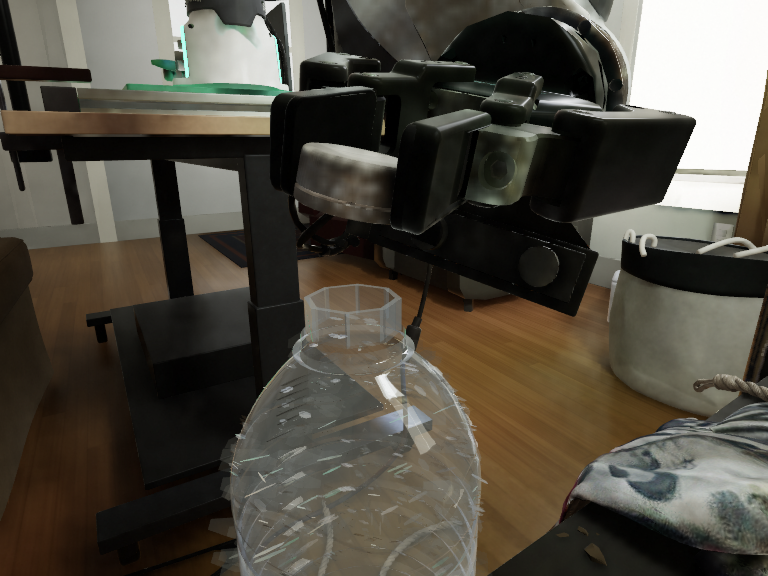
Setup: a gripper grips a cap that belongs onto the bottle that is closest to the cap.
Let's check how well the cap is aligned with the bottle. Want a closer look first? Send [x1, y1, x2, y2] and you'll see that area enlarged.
[230, 140, 480, 390]
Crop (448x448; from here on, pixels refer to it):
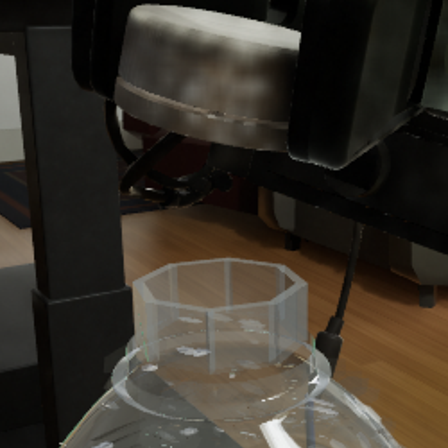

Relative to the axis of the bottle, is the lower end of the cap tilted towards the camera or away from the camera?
Away

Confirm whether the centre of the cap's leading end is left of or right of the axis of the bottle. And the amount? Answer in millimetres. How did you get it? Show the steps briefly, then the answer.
Lower end at (222, 118), bottle at (219, 282)
Gap along the axis ≈ 20.8 mm
Pushed straight on, it lands at (226, 271)
Its miss has a component of 7.7 px right
Scale that way ≈ 7.42 px/mm
Offset = 7.7 / 7.42 = 1.0 mm
=> 1.0 mm right

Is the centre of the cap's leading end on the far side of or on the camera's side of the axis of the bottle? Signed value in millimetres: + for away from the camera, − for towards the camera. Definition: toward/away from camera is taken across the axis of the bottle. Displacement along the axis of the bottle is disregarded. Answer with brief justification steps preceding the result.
Lower end at (222, 118), bottle at (219, 282)
Gap along the axis ≈ 20.8 mm
Pushed straight on, it lands at (226, 271)
Its miss has a component of 11.2 px away from the camera
Scale that way ≈ 2.24 px/mm
Offset = 11.2 / 2.24 = 5.0 mm
=> 5.0
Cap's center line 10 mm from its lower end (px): (237, 42)
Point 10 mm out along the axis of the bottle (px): (217, 208)
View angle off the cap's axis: 78°
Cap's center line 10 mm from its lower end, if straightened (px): (220, 39)
